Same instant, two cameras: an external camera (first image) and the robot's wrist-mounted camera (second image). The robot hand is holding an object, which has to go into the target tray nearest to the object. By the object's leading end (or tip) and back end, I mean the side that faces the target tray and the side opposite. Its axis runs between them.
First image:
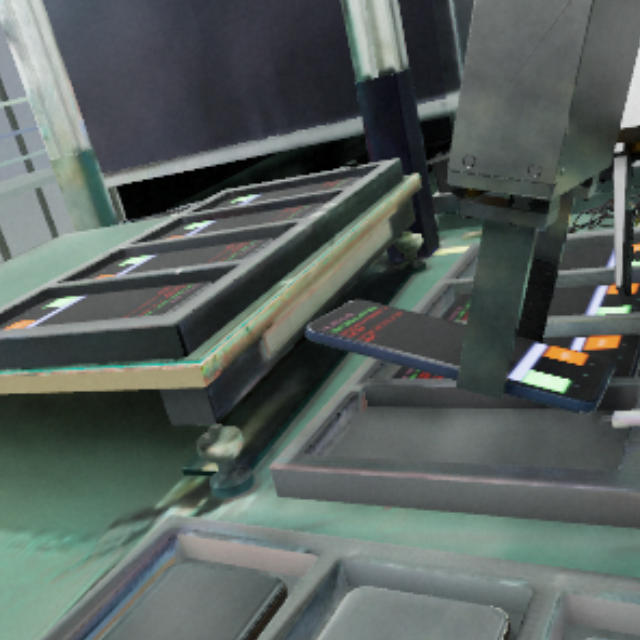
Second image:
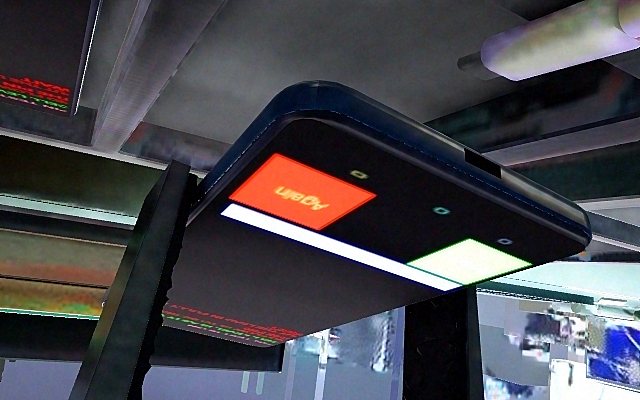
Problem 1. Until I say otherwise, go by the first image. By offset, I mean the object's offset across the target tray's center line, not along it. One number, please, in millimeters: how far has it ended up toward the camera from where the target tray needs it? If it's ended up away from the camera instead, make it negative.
-2.3 mm
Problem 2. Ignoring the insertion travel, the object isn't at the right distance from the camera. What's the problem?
It's too far from the camera.
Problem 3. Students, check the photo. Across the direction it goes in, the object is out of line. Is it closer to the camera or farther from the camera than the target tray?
Farther
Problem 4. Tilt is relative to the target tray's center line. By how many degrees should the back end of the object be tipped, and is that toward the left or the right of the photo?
18°, toward the left.
